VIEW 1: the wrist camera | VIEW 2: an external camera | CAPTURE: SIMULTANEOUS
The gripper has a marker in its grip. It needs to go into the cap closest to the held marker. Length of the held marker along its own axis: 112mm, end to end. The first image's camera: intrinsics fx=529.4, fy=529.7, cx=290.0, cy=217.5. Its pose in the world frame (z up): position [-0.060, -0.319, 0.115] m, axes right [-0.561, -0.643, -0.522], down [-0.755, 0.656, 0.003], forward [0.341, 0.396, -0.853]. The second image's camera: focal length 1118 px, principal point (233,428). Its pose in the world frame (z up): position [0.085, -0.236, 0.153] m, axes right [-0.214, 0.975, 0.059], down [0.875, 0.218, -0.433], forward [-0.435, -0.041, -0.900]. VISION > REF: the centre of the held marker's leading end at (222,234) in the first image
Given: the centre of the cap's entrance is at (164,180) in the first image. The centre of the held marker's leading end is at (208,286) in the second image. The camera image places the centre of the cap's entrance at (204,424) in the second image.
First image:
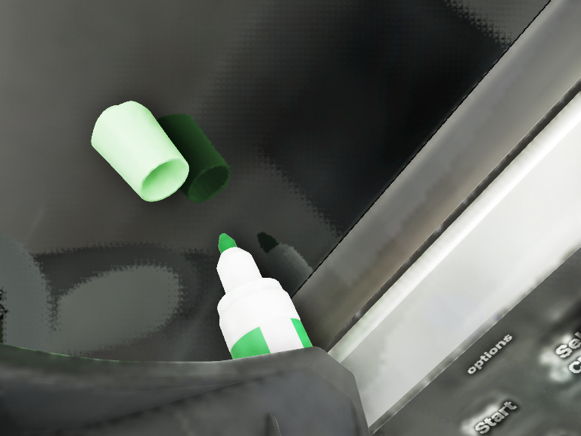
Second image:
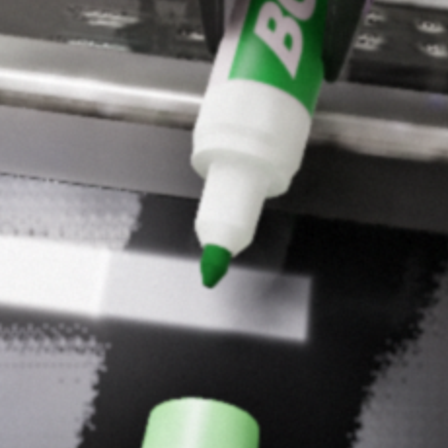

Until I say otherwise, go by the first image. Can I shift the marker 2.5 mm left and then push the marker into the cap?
No. Swing the marker's rear end 14° right and 8° to the far side, pivoting on its leading end. Then make that move, and slide it straight in.

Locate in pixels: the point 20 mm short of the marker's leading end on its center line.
(250,300)

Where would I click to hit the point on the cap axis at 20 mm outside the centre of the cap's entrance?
(206,231)

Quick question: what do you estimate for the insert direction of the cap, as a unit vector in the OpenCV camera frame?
[-0.63, -0.68, 0.38]

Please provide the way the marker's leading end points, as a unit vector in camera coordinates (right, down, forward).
[-0.40, -0.75, 0.52]

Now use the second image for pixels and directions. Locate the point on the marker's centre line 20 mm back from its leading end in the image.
(241,169)

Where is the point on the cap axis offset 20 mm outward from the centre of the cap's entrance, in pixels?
(219,305)

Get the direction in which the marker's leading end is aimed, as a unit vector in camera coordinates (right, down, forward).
[-0.25, 0.95, -0.20]

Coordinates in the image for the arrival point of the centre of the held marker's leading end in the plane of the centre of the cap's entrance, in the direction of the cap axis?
(188,425)

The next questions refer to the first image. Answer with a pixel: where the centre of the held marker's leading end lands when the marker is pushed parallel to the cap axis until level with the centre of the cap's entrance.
(171,174)
